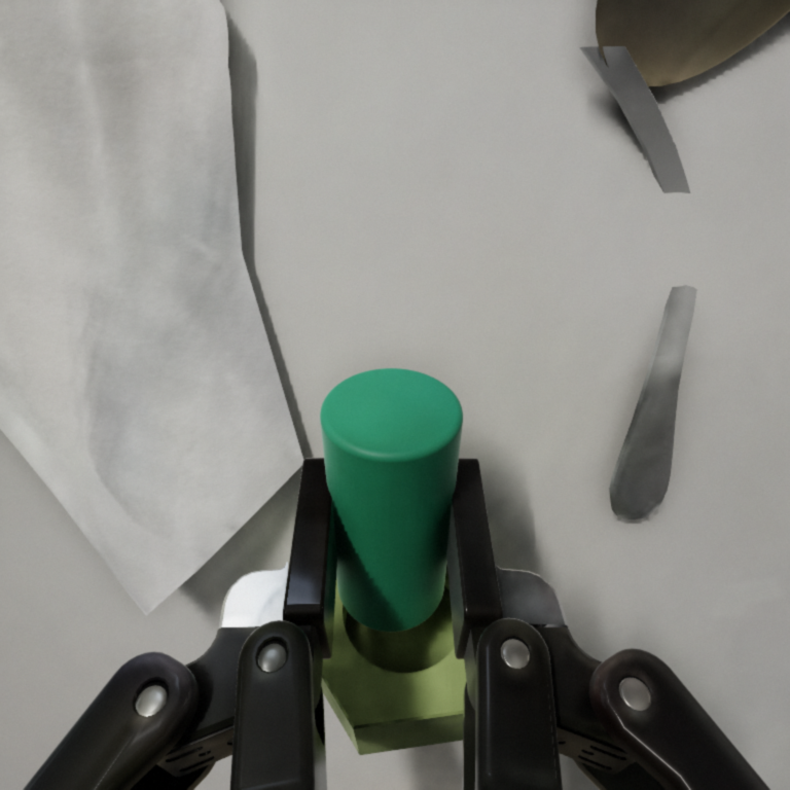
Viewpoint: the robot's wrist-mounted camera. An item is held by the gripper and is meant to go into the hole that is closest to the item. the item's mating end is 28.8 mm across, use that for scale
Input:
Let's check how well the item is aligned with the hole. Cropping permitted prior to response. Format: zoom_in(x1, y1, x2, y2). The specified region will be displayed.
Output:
zoom_in(210, 300, 660, 750)
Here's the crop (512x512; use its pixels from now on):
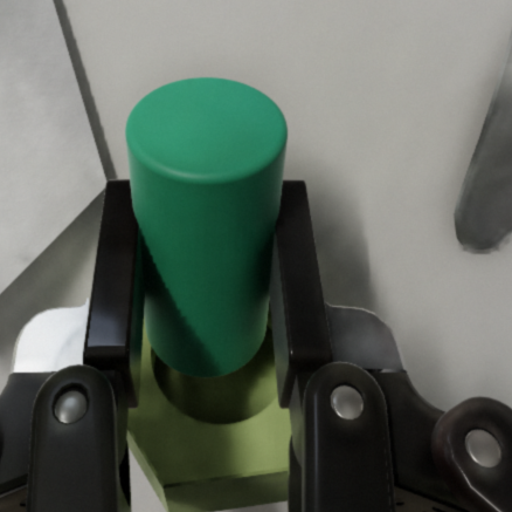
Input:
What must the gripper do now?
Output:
Swing the item's back end 7.4° to the near side, pivoting on its leading end. Move the item 3.4 mm right and 4.6 mm to the near side. Then push it straight in.
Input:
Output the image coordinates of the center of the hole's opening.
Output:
(220, 348)
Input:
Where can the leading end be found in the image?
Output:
(205, 321)
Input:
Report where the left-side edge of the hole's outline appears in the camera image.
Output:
(150, 349)
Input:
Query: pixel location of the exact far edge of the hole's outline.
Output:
(219, 284)
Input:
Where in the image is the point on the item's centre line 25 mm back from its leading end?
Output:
(206, 254)
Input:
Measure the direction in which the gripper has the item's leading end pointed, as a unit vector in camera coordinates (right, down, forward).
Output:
[-0.01, 0.79, 0.61]
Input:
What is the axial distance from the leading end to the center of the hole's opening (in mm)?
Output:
4.8
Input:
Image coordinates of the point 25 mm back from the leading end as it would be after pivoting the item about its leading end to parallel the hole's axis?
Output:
(204, 267)
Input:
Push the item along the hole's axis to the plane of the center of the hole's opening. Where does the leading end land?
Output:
(206, 330)
